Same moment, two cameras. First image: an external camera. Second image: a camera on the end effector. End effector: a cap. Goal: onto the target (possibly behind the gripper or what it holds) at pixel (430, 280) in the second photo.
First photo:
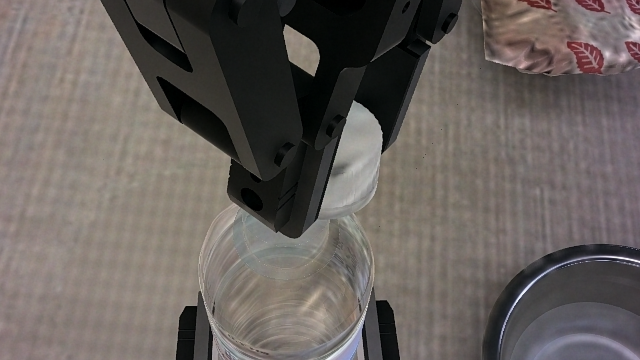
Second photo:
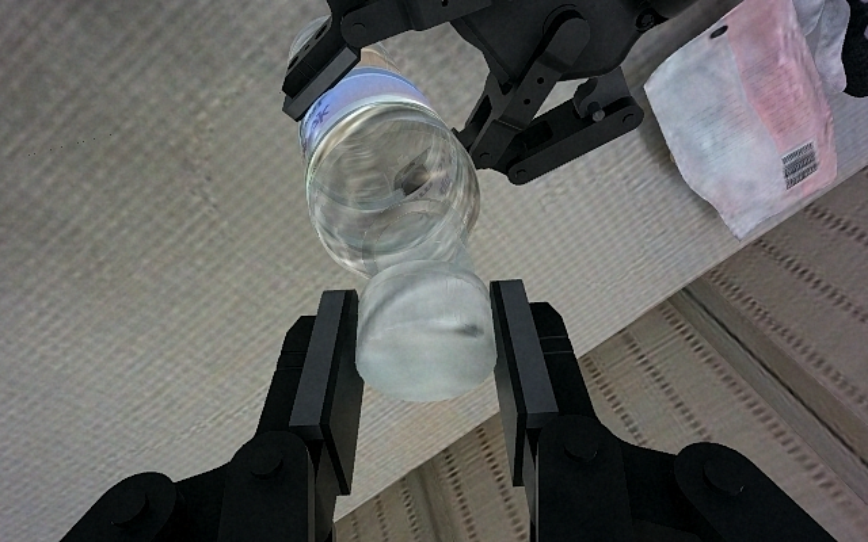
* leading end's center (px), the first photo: [318, 175]
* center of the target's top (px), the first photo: [286, 205]
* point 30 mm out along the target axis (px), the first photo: [286, 150]
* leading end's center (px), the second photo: [425, 307]
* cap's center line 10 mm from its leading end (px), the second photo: [426, 342]
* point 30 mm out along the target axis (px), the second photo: [464, 360]
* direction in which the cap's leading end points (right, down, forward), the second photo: [-0.05, -0.72, 0.70]
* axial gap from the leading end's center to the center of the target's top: 17.2 mm
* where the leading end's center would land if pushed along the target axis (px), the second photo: [408, 265]
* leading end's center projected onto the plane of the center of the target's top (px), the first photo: [316, 205]
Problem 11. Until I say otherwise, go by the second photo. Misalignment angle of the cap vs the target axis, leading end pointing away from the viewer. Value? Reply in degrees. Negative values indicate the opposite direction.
-6
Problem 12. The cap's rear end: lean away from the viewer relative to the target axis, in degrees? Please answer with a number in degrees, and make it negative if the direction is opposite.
6
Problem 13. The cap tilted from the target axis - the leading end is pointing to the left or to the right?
right
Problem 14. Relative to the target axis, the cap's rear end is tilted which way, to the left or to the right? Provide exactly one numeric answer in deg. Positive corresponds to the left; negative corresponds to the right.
14
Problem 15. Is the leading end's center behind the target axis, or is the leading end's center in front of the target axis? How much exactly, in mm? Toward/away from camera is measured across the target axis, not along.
7.6 mm in front
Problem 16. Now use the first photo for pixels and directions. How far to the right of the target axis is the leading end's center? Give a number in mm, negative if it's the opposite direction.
8.4
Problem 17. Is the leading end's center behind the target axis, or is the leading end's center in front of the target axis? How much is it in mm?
0.5 mm behind
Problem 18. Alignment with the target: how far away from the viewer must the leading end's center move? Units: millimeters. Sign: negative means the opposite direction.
-0.5
